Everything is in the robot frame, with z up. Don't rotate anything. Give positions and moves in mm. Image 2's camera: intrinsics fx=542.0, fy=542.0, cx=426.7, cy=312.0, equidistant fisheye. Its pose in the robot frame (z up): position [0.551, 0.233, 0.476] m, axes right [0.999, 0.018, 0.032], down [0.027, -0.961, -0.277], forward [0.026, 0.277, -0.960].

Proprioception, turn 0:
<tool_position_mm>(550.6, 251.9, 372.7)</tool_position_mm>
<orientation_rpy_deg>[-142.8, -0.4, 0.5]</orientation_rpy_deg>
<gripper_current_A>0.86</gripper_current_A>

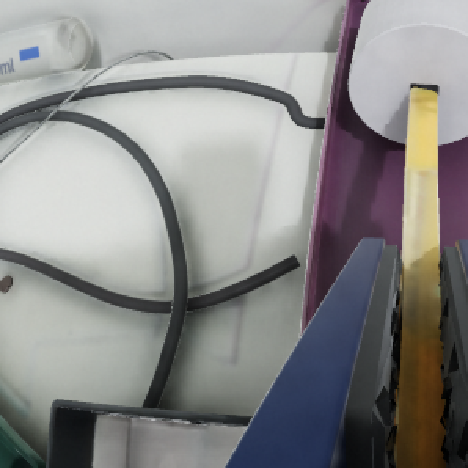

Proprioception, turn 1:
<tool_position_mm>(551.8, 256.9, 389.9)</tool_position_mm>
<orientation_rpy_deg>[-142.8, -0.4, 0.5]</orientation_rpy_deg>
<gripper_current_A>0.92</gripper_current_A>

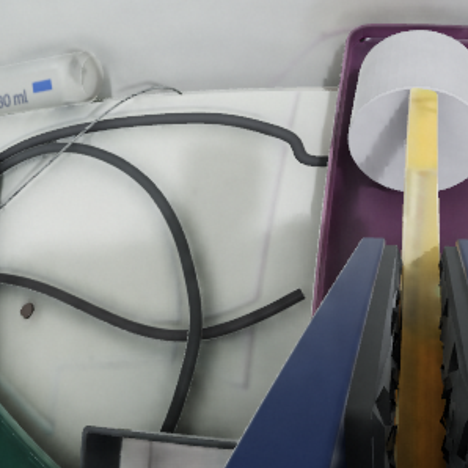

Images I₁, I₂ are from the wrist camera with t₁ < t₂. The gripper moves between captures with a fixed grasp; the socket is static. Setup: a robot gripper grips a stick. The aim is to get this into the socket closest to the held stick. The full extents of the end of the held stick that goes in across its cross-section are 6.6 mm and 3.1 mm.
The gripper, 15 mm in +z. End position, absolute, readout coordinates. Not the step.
(551.8, 256.9, 404.9)
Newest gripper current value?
0.92 A
